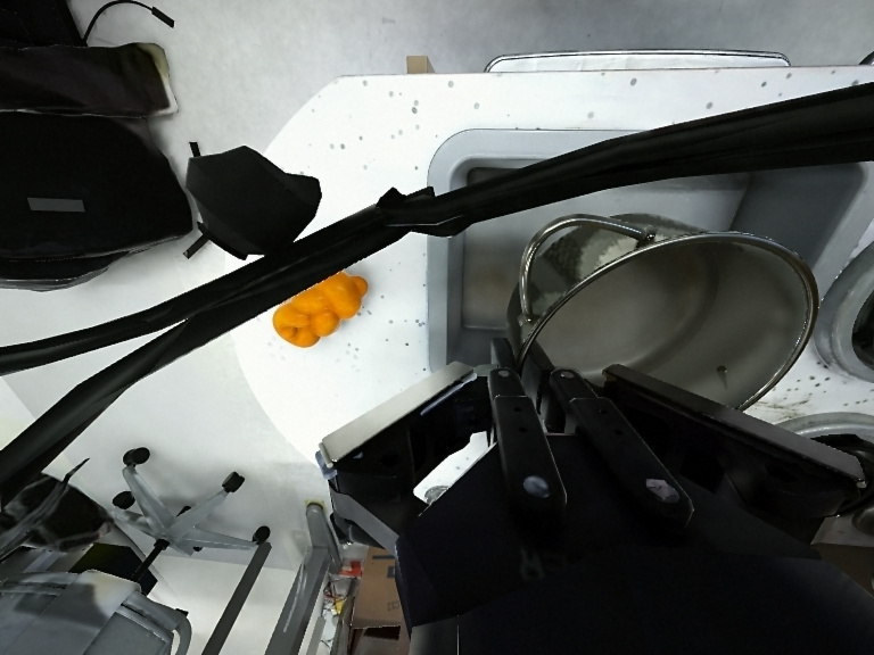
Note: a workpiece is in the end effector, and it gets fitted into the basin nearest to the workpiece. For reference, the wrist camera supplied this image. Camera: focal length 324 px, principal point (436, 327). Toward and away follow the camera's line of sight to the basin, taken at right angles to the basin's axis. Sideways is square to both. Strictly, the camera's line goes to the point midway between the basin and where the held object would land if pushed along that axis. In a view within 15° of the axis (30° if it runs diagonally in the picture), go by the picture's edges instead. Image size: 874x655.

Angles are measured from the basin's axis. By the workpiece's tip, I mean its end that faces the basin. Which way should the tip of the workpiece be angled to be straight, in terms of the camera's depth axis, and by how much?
Away from the camera, 8°
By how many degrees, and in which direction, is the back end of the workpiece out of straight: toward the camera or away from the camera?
8°, away from the camera
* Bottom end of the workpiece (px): (597, 305)
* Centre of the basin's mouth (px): (615, 292)
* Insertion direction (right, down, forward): [0.09, -0.49, 0.87]
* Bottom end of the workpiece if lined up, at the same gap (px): (627, 305)
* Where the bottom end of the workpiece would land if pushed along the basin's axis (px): (587, 293)
